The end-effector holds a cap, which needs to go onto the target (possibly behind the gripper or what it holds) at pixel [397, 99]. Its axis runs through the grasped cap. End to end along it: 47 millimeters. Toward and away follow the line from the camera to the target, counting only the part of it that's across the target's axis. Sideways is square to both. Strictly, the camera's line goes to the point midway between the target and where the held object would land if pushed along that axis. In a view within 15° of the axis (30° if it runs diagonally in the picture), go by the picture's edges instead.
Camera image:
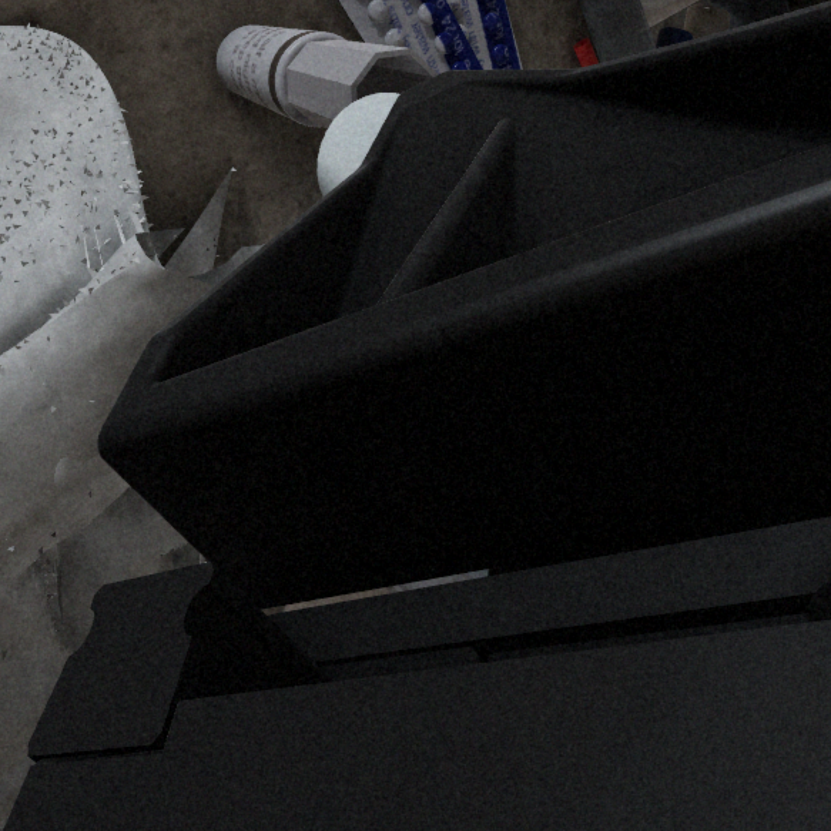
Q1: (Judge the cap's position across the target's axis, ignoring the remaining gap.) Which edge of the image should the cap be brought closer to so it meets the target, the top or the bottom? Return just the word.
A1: top
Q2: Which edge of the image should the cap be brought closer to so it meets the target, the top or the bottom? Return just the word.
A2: top
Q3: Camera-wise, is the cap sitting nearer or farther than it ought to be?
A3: nearer
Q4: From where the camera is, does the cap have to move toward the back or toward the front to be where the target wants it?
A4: back
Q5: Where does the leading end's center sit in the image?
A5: (377, 159)
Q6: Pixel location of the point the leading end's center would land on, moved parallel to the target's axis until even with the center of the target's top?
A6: (368, 155)
